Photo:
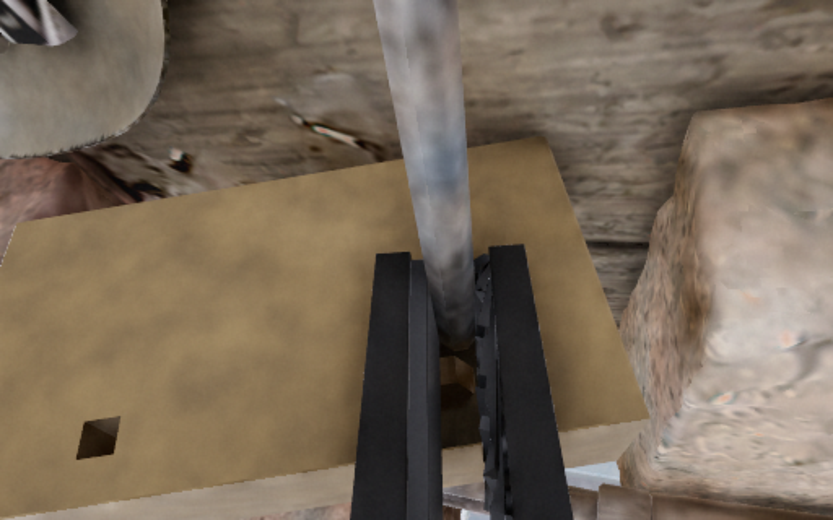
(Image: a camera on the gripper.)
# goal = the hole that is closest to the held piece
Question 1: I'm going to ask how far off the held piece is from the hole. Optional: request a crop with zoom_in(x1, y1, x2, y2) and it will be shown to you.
zoom_in(350, 210, 590, 450)
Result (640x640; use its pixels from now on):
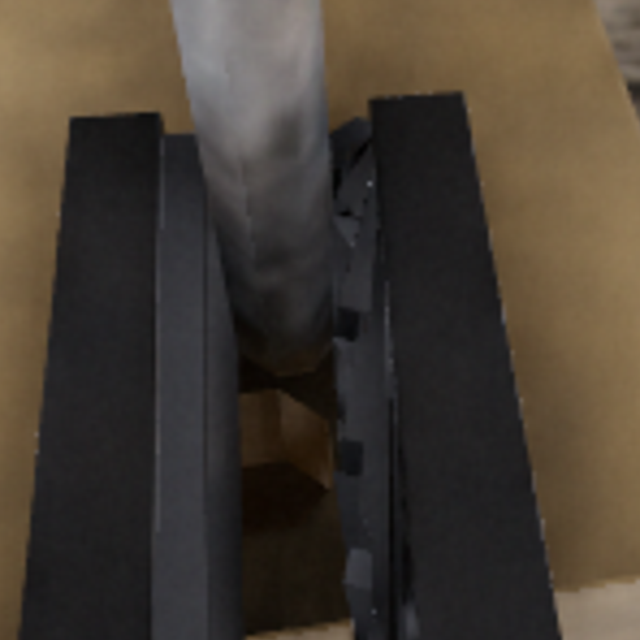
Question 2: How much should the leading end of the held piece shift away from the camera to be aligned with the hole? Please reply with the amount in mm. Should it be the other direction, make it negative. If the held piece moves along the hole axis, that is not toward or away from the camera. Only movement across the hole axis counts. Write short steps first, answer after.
Leading end at (287, 333), hole at (259, 460)
Gap along the axis ≈ 4.5 mm
Pushed straight in, it lands at (289, 356)
Its miss has a component of 99.5 px farther from the camera
Scale that way ≈ 11.16 px/mm
Offset = 99.5 / 11.16 = 8.9 mm
Answer: -8.9
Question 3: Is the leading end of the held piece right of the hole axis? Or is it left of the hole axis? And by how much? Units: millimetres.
3.6 mm right
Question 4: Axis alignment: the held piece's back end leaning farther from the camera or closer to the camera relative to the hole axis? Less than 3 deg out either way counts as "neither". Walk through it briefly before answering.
Leading end at (287, 333)
30 mm back along its center line: (261, 128)
If it were straight, that would be at (267, 133)
The difference has a component of 5.8 px farther from the camera
At about 12.57 px/mm, that's 5.8 / 12.57 = 0.5 mm
Its back end leans asin(0.5 / 30) = 1° that way, so its leading end points closer to the camera
Answer: neither
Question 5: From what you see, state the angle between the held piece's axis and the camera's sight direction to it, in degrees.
27
